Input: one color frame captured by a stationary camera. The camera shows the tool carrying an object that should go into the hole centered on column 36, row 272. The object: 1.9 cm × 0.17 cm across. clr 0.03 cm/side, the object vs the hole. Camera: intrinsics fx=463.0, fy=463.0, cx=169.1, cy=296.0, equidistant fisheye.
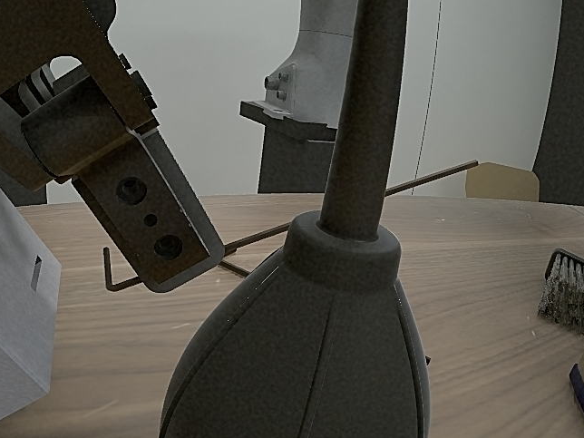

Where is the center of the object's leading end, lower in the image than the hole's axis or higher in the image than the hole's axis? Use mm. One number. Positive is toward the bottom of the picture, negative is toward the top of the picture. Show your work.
Leading end at (103, 271), hole at (36, 272)
Gap along the axis ≈ 17.8 mm
Pushed straight in, it lands at (53, 302)
Its miss has a component of 33.7 px toward the bottom of the picture
Scale that way ≈ 3.41 px/mm
Offset = 33.7 / 3.41 = 9.9 mm
So: 9.9
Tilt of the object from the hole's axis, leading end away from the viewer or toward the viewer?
toward
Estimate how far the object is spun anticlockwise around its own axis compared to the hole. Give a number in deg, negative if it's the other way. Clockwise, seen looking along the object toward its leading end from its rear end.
11
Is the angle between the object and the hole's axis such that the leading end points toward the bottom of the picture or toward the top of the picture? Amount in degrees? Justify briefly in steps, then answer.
Leading end at (103, 271)
50 mm back along its center line: (270, 211)
If it were straight, that would be at (258, 179)
The difference has a component of 34.0 px toward the bottom of the picture
At about 3.61 px/mm, that's 34.0 / 3.61 = 9.4 mm
Its rear end leans asin(9.4 / 50) = 11° that way, so its leading end points toward the top of the picture
So: up, 11°
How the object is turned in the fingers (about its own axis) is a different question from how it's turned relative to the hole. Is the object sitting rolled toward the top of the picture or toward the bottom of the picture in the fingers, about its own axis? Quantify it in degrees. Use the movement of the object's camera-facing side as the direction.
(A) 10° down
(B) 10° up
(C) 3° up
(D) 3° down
A
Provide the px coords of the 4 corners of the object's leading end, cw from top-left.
(99, 249), (101, 253), (107, 295), (104, 290)
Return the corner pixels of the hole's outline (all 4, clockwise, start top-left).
(37, 254), (41, 260), (35, 292), (30, 286)
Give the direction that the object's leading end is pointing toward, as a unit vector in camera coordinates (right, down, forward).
[-0.94, 0.34, 0.06]
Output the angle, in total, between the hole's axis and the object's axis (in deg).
11°
